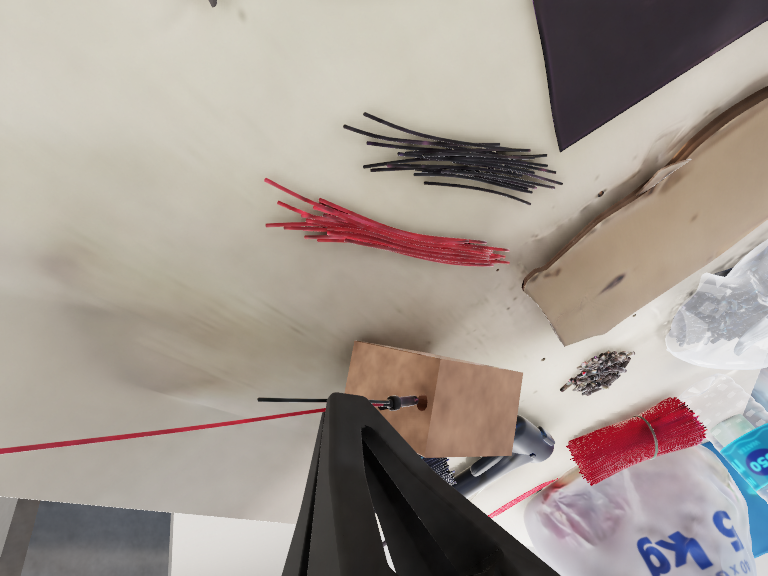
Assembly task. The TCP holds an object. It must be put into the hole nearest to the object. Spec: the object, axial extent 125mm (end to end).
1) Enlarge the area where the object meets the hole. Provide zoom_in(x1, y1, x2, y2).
zoom_in(350, 350, 450, 450)
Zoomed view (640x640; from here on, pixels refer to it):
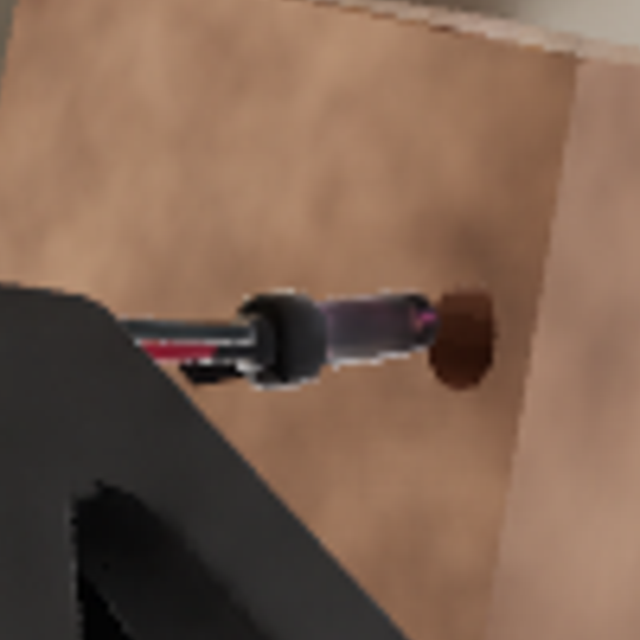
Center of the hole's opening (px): [463, 334]
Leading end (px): [424, 320]
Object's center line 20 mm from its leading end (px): [195, 346]
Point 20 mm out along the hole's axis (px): [215, 314]
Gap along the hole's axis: 3 mm
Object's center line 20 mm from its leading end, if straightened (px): [171, 299]
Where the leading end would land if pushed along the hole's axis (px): [457, 323]

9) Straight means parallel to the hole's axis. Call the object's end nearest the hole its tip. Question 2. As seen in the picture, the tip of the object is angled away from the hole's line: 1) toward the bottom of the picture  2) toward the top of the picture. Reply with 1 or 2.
2

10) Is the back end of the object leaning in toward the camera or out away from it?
toward

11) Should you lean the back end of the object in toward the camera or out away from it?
away
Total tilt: 9.9°
